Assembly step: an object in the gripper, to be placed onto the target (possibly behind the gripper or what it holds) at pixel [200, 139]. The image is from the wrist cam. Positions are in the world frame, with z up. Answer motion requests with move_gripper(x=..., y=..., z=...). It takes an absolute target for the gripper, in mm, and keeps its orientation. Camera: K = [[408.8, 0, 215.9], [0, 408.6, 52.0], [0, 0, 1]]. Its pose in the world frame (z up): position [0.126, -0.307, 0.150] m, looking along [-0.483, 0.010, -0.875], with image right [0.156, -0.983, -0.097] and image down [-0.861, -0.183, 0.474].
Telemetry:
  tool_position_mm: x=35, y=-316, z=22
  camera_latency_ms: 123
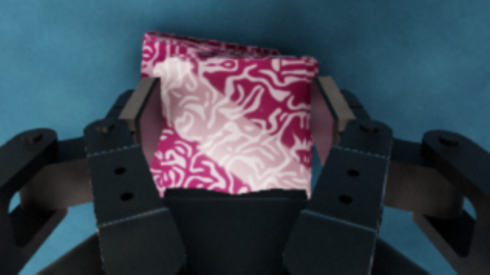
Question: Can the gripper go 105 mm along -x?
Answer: move_gripper(x=-70, y=-316, z=22)

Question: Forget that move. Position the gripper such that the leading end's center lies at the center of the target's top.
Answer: move_gripper(x=31, y=-299, z=9)
